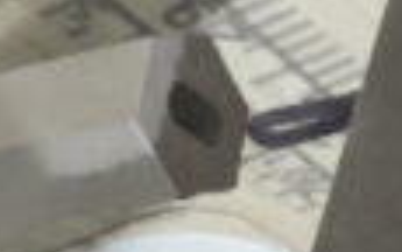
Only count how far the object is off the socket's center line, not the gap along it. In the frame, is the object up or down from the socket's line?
It's down from the line in the frame.
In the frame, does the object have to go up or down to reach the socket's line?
It has to go up in the frame.
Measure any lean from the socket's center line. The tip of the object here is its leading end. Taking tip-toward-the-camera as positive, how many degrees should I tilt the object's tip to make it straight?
-6 degrees
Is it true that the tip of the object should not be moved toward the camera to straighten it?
Yes
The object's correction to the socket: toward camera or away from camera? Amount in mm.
Toward camera, 2 mm.
